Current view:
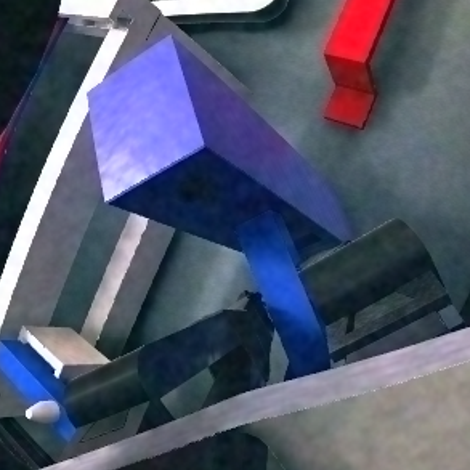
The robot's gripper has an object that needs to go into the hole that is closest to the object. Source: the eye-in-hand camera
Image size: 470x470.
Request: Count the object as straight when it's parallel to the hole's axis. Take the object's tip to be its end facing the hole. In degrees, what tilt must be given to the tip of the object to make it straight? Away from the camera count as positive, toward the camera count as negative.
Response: +8.9°
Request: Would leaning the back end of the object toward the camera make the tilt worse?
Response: No
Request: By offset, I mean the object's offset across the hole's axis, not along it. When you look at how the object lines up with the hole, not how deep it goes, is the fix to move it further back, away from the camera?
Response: Yes
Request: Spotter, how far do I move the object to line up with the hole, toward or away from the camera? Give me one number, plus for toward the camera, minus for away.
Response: -10.4 mm
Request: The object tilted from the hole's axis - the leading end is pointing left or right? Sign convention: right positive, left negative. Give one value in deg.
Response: -5.0
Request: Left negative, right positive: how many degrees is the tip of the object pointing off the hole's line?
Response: -5.0°
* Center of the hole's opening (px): (258, 222)
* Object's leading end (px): (257, 220)
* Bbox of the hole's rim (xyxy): [228, 207, 288, 236]
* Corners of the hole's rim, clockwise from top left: (228, 227), (271, 207), (288, 217), (247, 236)
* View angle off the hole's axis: 69.2°
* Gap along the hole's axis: 3.0 mm
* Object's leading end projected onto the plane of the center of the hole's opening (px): (255, 212)
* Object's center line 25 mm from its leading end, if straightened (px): (279, 289)
